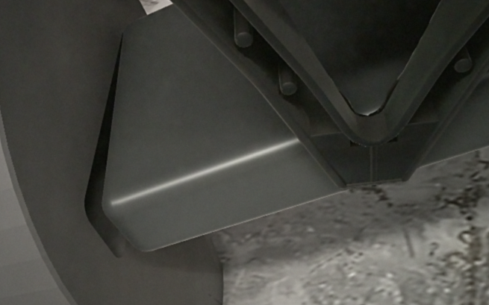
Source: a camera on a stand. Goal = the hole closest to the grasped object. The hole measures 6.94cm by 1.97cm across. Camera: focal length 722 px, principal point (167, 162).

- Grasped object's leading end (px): (127, 129)
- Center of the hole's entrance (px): (123, 133)
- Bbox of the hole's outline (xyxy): [81, 25, 152, 265]
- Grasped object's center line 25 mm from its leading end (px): (219, 94)
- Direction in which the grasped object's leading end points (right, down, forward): [-0.88, 0.31, 0.35]
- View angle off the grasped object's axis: 67.4 degrees
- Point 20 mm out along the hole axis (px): (195, 114)
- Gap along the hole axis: 3.8 mm
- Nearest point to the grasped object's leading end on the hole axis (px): (136, 130)
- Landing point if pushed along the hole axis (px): (113, 133)
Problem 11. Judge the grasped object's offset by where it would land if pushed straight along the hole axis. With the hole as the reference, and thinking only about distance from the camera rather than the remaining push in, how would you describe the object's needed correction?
Further from the camera
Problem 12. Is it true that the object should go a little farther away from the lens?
Yes
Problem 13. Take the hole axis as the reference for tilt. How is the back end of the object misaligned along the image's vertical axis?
Tilted up
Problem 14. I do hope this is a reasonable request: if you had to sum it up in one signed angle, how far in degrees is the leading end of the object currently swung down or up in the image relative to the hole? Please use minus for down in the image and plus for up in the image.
-5.5°
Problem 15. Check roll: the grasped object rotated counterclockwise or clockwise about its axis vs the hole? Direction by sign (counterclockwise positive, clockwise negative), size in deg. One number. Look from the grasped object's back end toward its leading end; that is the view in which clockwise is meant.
1.4
